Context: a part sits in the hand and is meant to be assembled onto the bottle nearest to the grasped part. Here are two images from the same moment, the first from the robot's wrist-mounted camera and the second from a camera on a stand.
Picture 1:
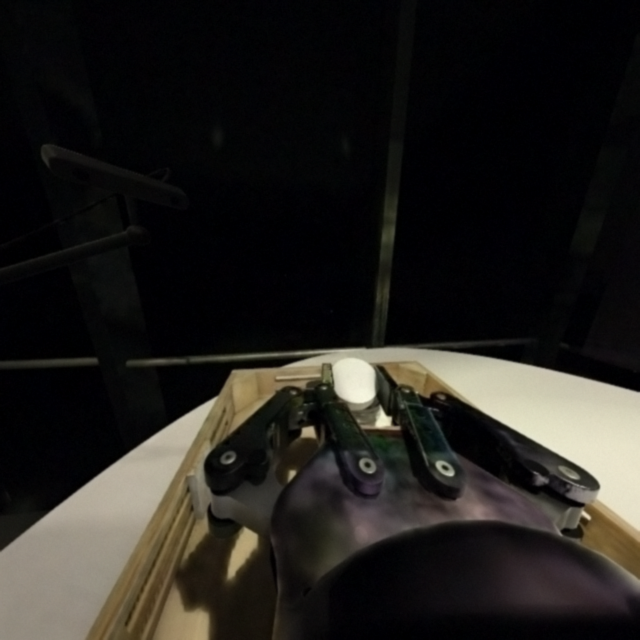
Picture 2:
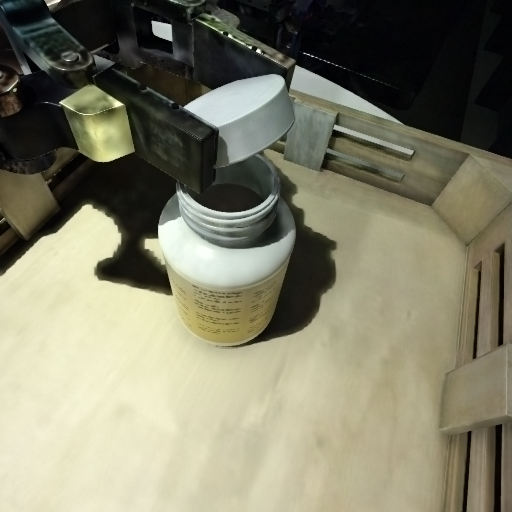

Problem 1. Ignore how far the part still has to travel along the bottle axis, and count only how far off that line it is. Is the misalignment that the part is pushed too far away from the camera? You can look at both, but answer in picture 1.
No
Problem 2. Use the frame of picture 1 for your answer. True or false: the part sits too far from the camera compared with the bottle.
False
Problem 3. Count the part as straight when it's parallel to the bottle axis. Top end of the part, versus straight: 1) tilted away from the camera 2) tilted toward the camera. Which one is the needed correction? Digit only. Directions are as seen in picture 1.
1
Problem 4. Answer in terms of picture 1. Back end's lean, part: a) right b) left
a
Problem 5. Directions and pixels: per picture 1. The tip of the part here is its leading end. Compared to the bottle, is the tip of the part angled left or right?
Left.
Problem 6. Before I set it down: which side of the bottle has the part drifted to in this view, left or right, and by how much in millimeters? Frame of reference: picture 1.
Left, 7.2 millimeters
